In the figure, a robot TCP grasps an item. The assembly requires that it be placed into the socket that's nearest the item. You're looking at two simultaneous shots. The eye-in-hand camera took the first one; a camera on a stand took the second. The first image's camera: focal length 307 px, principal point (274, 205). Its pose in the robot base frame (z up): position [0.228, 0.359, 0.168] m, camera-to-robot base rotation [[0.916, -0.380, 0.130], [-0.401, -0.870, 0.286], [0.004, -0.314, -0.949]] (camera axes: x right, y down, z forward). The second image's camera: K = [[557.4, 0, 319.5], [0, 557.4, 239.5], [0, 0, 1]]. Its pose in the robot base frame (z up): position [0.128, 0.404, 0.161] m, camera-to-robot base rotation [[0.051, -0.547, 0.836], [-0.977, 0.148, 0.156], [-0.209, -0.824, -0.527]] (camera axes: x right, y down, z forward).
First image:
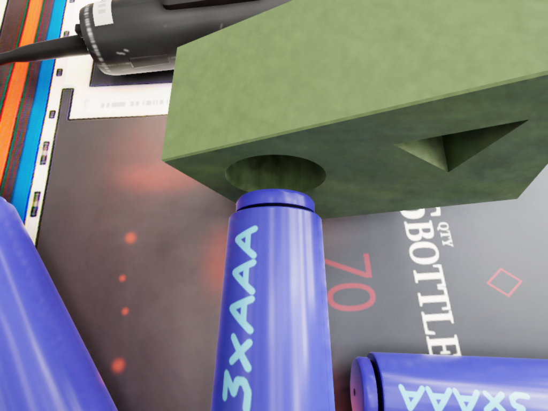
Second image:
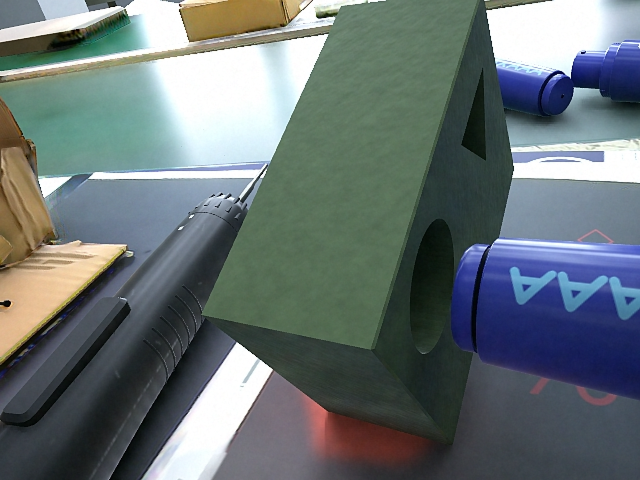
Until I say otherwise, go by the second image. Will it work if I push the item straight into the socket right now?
No. Shift the item 1 mm toward the top of the picture and 1 mm toward the viewer. Then push it straight in.

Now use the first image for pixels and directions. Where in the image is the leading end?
(275, 198)

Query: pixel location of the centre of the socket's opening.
(275, 178)

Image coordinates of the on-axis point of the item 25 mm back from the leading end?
(274, 269)

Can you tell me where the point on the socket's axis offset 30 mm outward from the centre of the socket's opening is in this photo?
(274, 262)

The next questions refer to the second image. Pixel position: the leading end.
(461, 295)

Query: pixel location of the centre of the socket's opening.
(434, 286)

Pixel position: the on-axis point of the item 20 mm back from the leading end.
(543, 307)

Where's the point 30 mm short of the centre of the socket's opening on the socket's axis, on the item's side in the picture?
(555, 302)

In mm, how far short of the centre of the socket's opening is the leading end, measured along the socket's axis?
7 mm

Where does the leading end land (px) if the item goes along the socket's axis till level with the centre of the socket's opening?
(434, 291)

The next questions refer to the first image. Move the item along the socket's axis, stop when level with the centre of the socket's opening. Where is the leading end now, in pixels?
(275, 180)
